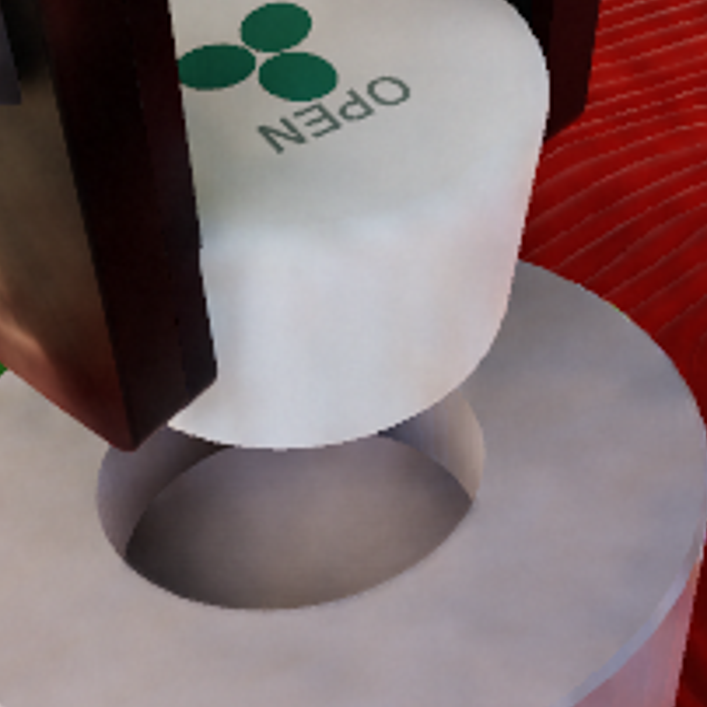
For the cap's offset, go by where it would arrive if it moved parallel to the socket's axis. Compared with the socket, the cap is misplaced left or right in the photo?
Right

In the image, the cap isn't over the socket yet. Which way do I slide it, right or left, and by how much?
Left, 1.9 mm

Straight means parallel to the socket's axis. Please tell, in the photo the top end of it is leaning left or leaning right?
right

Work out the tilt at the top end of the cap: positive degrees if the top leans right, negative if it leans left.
+7°

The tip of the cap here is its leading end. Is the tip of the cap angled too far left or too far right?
Too far left

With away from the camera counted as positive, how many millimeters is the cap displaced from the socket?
-1.2 mm

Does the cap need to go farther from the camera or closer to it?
Farther from the camera, by 1.2 mm.

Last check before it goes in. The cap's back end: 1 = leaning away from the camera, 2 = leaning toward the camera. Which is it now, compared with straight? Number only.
2

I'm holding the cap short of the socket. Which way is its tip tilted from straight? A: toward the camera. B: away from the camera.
B

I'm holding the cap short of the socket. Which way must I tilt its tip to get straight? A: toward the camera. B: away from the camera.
A
